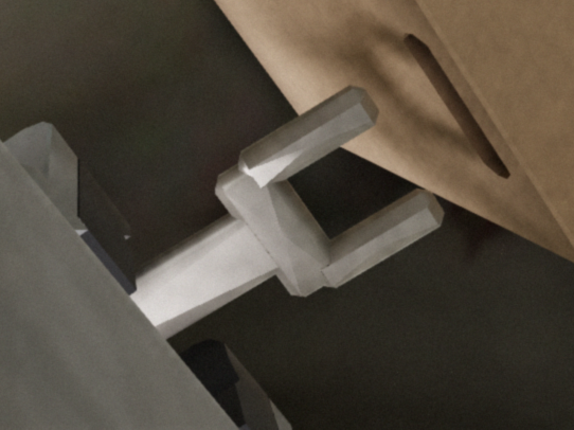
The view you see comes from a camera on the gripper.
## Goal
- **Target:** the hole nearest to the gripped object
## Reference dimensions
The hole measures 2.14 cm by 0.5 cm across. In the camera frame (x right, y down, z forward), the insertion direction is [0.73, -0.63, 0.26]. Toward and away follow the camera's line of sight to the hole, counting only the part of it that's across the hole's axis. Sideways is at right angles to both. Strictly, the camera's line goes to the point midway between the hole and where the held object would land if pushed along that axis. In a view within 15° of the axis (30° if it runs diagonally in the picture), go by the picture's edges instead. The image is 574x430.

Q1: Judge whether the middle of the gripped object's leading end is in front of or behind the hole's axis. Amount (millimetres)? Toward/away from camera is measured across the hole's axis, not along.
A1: Behind, 0.2 mm

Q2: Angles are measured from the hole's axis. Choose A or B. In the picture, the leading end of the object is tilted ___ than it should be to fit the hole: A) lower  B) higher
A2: A

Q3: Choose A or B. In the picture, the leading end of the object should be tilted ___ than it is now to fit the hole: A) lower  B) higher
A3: B

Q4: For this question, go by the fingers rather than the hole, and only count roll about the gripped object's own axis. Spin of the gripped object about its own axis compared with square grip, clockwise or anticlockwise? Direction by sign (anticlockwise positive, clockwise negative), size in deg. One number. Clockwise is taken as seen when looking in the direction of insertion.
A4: 0

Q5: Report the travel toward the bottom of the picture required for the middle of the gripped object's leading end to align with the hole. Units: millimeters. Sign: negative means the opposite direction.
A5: +0.3

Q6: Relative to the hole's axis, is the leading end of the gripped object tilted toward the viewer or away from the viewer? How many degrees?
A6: Toward, 17°

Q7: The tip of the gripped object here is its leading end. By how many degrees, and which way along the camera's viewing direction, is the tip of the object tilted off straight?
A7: 17° toward the camera

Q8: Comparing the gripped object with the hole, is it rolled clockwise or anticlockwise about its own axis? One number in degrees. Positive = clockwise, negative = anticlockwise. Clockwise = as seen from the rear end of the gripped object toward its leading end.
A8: +1

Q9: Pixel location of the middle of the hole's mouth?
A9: [457, 107]

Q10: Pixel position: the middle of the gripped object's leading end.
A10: [405, 151]

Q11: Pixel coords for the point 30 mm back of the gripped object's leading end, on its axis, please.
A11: [173, 291]

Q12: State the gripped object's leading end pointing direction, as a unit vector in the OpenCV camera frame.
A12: [0.85, -0.52, -0.06]

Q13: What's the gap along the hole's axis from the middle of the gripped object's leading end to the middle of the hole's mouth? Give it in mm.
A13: 7.7 mm

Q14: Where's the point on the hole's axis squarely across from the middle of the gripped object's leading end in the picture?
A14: [408, 154]

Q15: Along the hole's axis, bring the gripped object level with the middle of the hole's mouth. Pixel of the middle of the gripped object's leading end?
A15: [454, 106]

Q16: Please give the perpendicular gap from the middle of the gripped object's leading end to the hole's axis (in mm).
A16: 0.4 mm

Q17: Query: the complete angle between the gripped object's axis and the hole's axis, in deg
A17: 21°
